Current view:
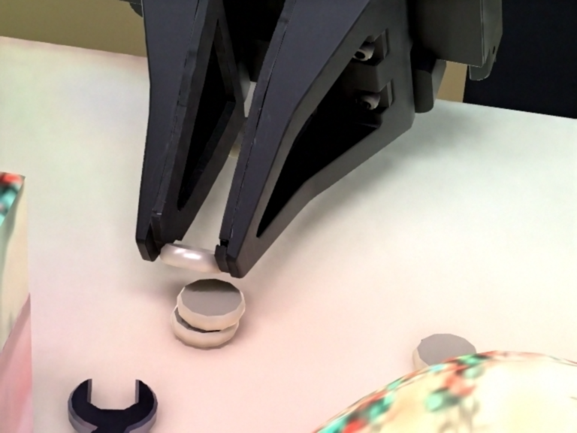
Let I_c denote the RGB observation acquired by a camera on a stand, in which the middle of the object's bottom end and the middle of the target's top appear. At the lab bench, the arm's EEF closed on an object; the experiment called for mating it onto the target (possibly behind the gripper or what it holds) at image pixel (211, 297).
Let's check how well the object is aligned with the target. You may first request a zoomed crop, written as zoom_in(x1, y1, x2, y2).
zoom_in(80, 210, 280, 410)
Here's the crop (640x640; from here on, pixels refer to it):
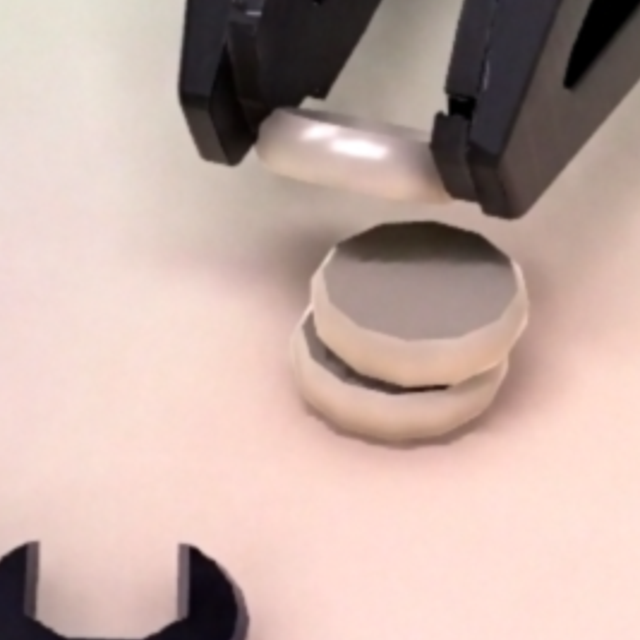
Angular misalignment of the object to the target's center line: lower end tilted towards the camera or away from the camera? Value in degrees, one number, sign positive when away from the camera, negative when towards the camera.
-33
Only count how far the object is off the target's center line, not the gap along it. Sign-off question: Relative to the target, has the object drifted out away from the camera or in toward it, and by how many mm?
Out away from the camera, 4.3 mm
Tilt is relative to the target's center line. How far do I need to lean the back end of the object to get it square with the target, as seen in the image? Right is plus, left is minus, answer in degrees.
-9°
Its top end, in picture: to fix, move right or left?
left
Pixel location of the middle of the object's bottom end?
(360, 185)
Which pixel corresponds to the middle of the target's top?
(420, 279)
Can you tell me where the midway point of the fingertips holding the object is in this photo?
(351, 145)
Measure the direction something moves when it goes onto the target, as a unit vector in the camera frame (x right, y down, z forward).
[-0.06, 0.81, 0.58]
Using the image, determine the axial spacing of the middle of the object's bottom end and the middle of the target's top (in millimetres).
5.4
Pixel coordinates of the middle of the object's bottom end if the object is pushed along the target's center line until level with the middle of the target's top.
(358, 242)
